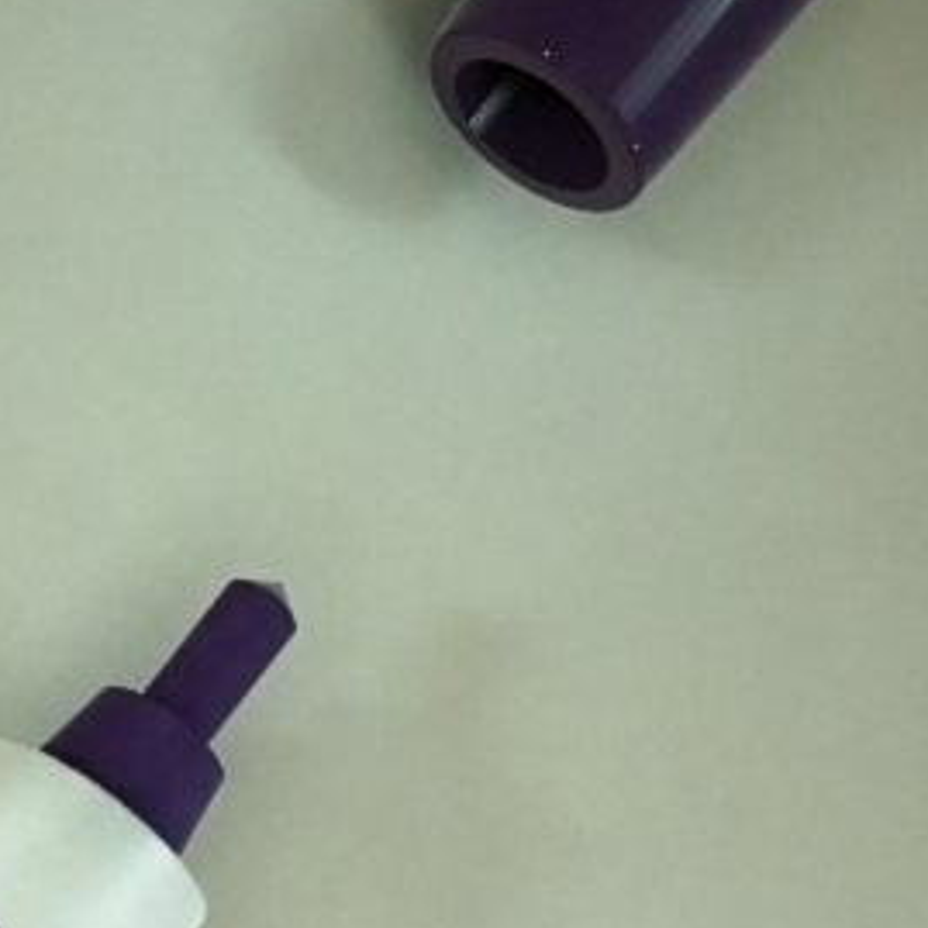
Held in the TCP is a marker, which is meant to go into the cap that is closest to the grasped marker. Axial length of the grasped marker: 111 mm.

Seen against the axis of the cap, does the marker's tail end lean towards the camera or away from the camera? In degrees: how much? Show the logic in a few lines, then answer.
If it were straight, the marker would be seen about 78° from end-on
It's seen about 66° from end-on
Its tail end leans 78 - 66 = 12° towards the camera, so its leading end points away from the camera
=> towards, 12°
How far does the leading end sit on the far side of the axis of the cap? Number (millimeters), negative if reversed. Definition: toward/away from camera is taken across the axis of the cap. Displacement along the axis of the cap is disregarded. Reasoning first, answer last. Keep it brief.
Leading end at (281, 582), cap at (530, 127)
Gap along the axis ≈ 31.4 mm
Pushed straight in, it lands at (623, 139)
Its miss has a component of 47.0 px towards the camera
Scale that way ≈ 8.19 px/mm
Offset = 47.0 / 8.19 = 5.7 mm
=> -5.7
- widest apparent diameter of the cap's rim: 184 px
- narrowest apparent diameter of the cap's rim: 87 px
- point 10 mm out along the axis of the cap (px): (425, 264)
